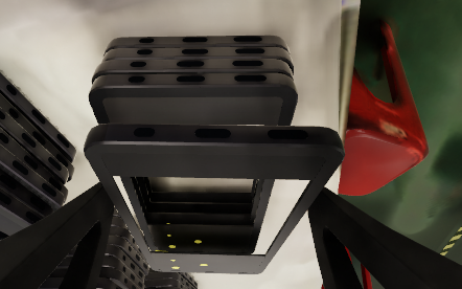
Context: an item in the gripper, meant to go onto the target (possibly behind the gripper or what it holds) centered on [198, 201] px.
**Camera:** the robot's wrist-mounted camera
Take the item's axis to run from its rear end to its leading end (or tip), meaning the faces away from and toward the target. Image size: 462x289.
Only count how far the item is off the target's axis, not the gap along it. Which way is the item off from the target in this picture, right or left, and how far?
Right, 5.5 mm

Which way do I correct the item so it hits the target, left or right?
left

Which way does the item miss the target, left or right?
right

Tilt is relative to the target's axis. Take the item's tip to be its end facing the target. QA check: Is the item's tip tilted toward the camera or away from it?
The tip is tilted 5° toward the camera.

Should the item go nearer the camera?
No

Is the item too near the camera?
Yes
